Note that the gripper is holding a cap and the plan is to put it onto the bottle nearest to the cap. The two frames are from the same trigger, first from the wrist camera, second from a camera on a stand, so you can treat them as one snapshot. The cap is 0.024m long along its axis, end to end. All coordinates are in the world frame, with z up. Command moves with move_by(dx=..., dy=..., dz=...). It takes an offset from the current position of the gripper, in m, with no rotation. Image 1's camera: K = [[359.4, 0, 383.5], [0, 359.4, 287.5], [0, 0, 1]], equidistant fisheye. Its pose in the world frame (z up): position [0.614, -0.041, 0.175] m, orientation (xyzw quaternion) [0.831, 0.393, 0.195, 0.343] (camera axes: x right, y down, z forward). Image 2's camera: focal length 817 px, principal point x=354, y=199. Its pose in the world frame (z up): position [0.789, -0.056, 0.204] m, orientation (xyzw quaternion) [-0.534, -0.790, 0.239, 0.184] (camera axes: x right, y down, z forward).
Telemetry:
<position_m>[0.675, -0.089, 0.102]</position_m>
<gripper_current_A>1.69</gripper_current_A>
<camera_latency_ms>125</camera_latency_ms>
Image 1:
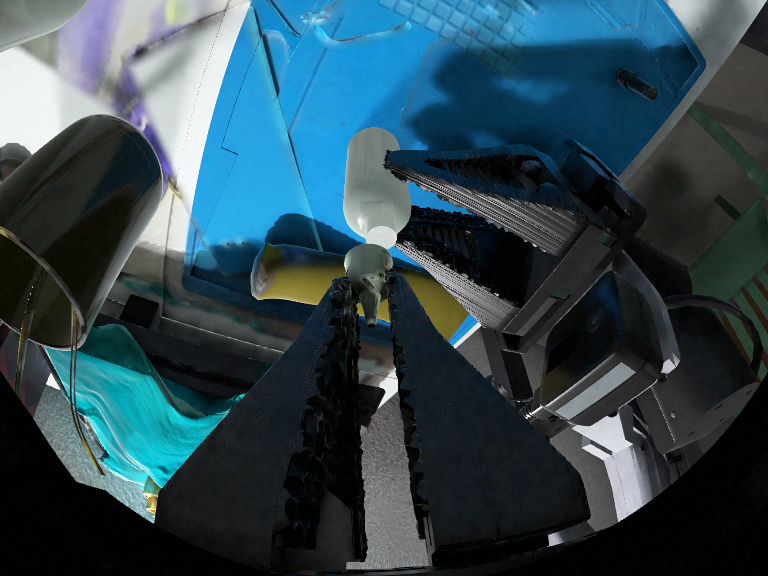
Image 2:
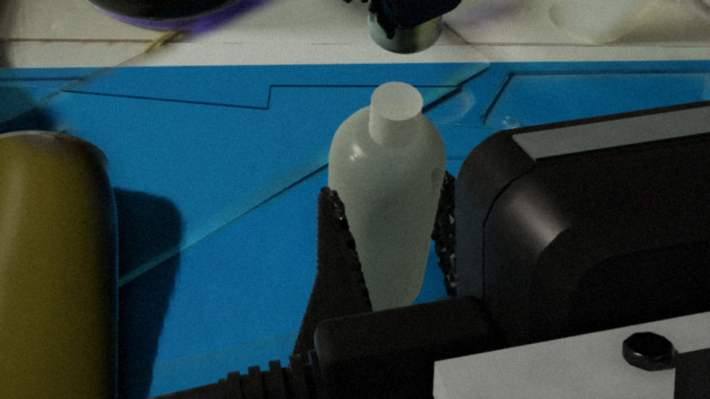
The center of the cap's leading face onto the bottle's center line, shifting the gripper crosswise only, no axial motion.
move_by(dx=0.006, dy=0.002, dz=0.000)
